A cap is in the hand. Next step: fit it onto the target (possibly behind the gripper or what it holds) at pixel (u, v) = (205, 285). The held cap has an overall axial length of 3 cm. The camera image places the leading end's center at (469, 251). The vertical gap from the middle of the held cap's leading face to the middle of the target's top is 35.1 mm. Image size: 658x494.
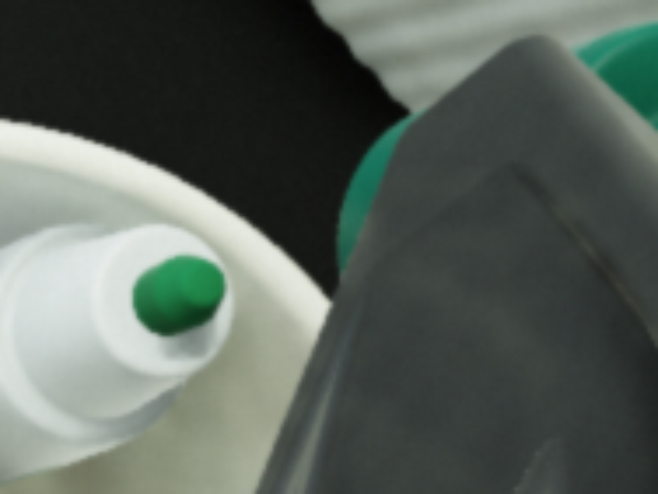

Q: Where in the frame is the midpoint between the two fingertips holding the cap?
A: (641, 164)

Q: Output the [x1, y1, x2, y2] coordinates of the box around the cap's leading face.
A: [333, 102, 598, 403]

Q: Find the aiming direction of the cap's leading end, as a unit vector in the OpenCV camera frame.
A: [-0.46, 0.18, 0.87]

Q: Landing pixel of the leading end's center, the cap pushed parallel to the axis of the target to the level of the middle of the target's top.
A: (230, 291)

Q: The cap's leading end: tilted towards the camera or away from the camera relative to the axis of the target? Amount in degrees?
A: 0.3 degrees away
